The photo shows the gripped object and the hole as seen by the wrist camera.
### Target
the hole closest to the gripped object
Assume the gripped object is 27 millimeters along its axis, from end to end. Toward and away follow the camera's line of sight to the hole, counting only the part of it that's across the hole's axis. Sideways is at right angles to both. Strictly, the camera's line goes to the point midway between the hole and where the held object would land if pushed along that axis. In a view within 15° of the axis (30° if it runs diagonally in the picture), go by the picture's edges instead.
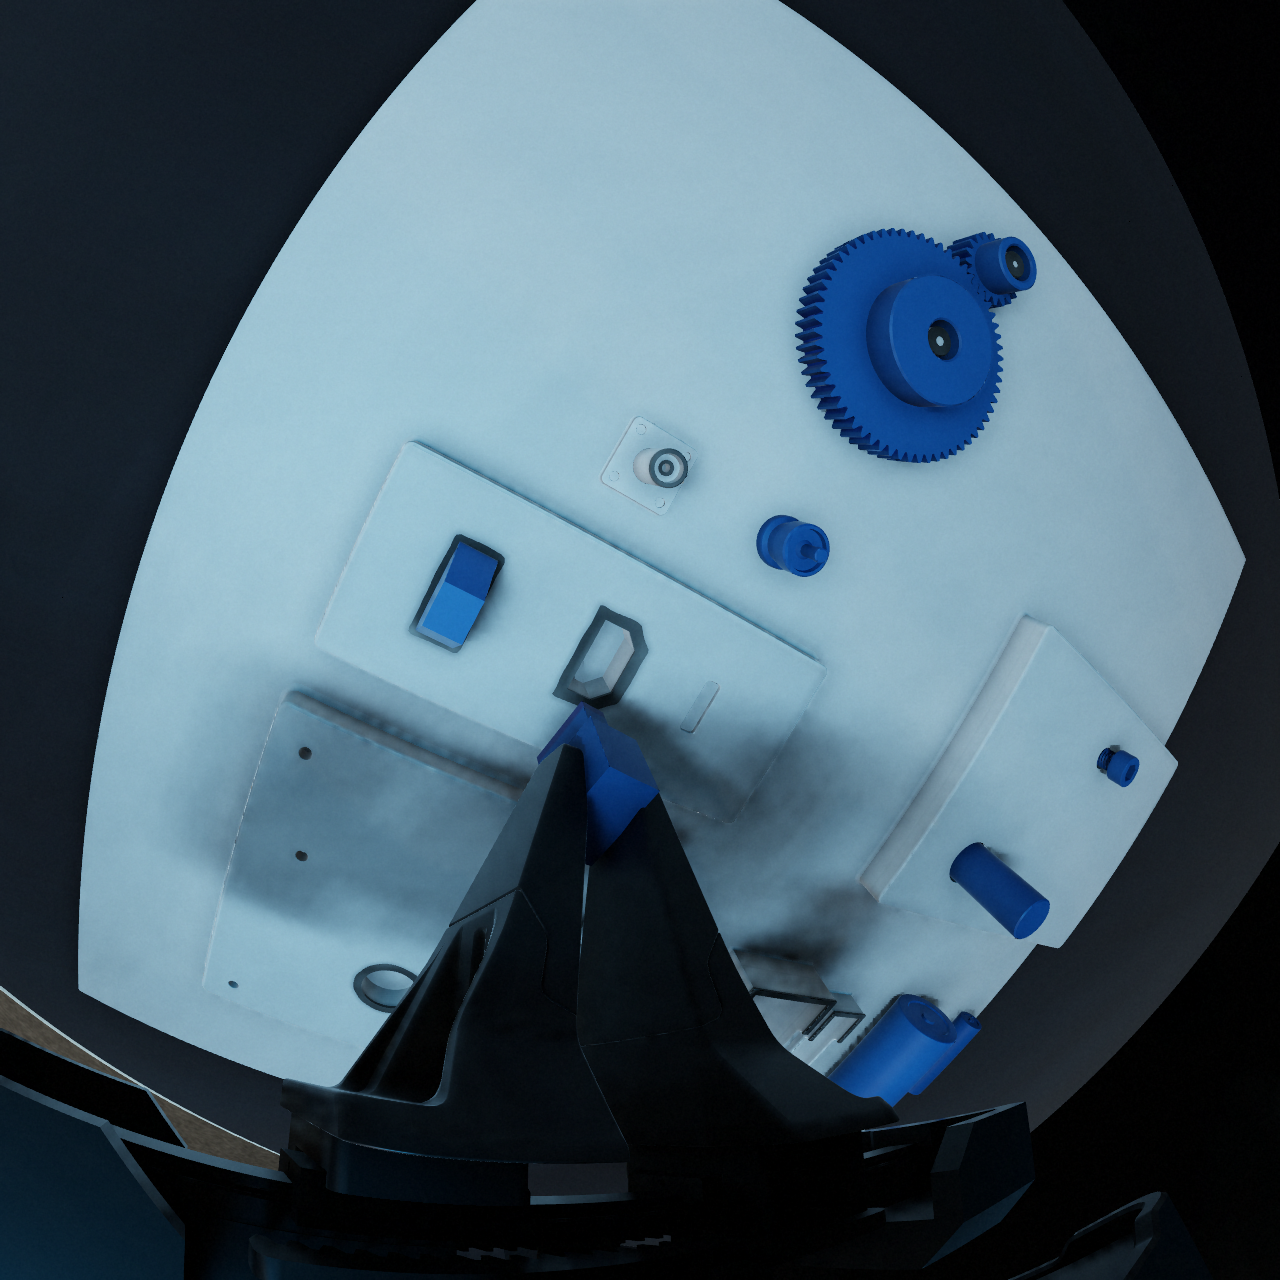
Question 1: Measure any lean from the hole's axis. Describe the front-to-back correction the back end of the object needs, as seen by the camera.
Leaning toward the camera
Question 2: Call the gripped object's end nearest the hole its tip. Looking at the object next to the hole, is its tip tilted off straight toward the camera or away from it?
Its tip is tilted off toward the camera.
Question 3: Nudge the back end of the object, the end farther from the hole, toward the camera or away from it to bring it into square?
Toward the camera
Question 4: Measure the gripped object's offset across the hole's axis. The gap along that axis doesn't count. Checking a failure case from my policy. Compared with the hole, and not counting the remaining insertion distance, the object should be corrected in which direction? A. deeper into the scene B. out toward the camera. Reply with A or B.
B
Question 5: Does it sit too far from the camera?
Yes.
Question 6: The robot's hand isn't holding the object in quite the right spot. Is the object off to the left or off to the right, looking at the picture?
It's off to the left.
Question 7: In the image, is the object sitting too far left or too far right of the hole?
Left
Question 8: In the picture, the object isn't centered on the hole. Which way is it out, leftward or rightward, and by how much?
Leftward, 13.0 mm
